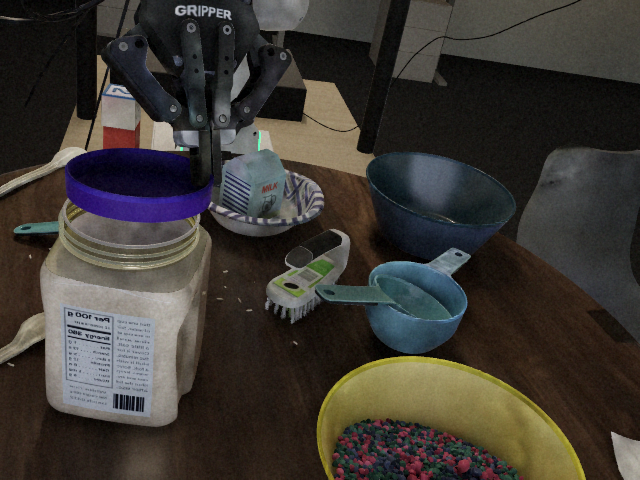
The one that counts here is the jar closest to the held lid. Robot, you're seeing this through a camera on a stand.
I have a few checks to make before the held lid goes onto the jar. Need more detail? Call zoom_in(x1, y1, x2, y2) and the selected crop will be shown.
zoom_in(10, 60, 270, 320)
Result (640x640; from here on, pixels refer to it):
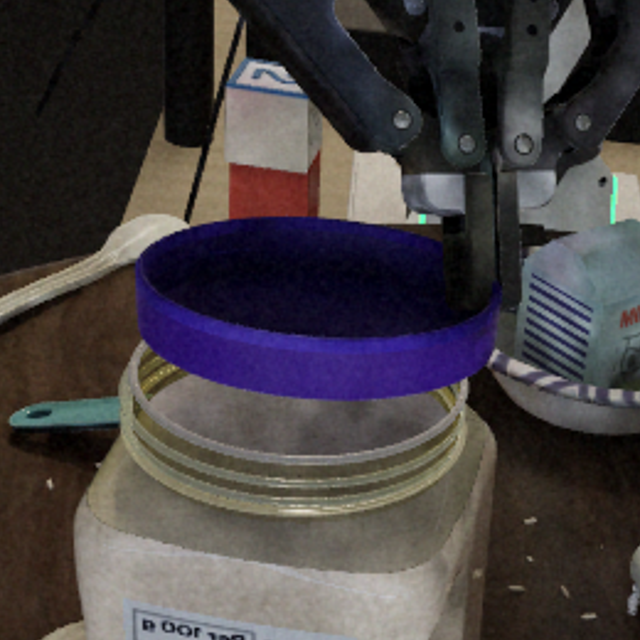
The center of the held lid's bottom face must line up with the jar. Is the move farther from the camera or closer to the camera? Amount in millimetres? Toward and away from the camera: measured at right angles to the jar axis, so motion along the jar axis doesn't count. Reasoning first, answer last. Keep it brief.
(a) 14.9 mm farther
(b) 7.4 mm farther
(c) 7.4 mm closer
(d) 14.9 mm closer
Leading end at x=321, y=332, jar at x=302, y=368
Gap along the axis ≈ 7.4 mm
Pushed straight on, it lands at x=320, y=356
Its miss has a component of 13.7 px farther from the camera
Scale that way ≈ 1.84 px/mm
Offset = 13.7 / 1.84 = 7.4 mm
So: c
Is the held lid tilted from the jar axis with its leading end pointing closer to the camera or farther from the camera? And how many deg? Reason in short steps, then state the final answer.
If it were straight, the held lid would be seen about 61° from end-on
It's seen about 68° from end-on
Its back end leans 68 - 61 = 7° farther from the camera, so its leading end points closer to the camera
So: 7 degrees closer
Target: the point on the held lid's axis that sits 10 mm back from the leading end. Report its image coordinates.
x=323, y=297
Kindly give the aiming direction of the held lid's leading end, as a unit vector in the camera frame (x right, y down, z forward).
[-0.15, 0.90, 0.41]
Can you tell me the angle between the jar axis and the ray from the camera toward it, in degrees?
60
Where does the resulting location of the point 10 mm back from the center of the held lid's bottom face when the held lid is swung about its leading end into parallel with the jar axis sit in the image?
x=322, y=299
